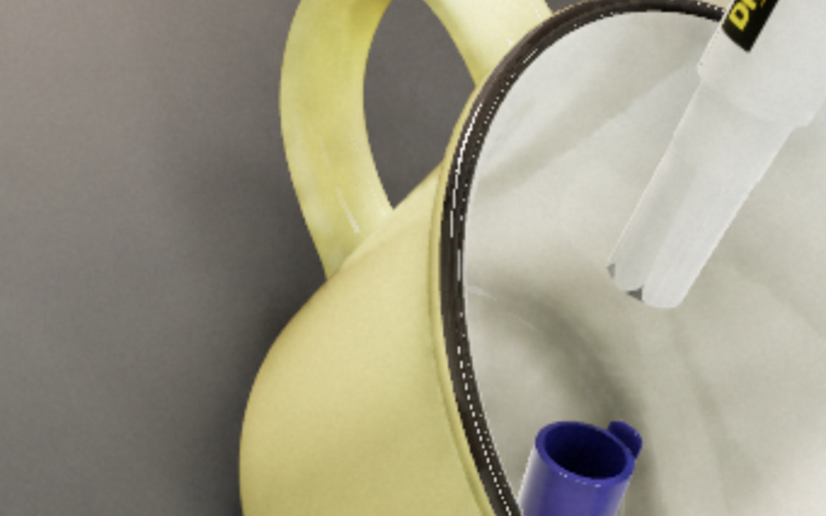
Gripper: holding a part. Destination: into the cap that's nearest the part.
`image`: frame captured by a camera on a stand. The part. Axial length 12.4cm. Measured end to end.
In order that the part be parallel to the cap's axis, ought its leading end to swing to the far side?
no
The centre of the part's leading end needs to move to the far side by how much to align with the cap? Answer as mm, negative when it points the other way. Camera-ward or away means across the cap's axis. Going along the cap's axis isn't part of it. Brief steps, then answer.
Leading end at [644, 280], cap at [585, 450]
Gap along the axis ≈ 28.5 mm
Pushed straight in, it lands at [590, 437]
Its miss has a component of 14.3 px to the far side
Scale that way ≈ 3.63 px/mm
Offset = 14.3 / 3.63 = 3.9 mm
=> -3.9
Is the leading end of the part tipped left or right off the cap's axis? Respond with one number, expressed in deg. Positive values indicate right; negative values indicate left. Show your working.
Leading end at [644, 280]
30 mm back along its center line: [754, 91]
If it were straight, that would be at [715, 70]
The difference has a component of 42.8 px right
At about 8.25 px/mm, that's 42.8 / 8.25 = 5.2 mm
Its back end leans asin(5.2 / 30) = 10° that way, so its leading end points left
=> -10
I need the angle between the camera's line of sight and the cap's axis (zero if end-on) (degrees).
55°
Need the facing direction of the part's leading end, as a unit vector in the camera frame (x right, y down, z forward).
[-0.32, 0.71, 0.62]
